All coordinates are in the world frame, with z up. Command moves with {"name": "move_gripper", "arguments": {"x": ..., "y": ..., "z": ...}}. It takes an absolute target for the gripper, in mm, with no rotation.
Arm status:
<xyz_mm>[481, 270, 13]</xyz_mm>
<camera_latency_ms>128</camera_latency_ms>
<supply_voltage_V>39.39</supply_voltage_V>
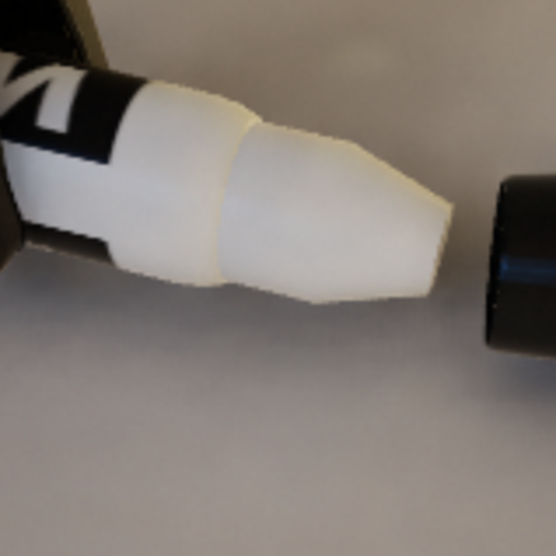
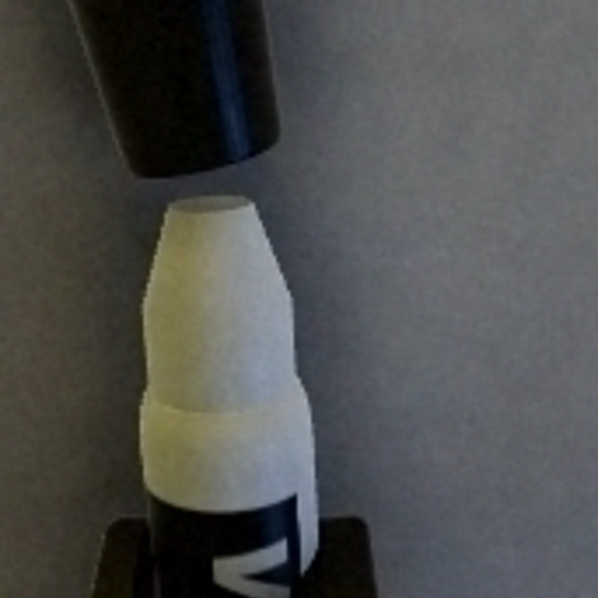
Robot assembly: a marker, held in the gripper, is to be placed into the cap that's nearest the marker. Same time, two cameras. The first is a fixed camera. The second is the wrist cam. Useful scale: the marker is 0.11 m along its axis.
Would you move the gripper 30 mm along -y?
{"name": "move_gripper", "arguments": {"x": 481, "y": 240, "z": 13}}

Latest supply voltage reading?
39.39 V
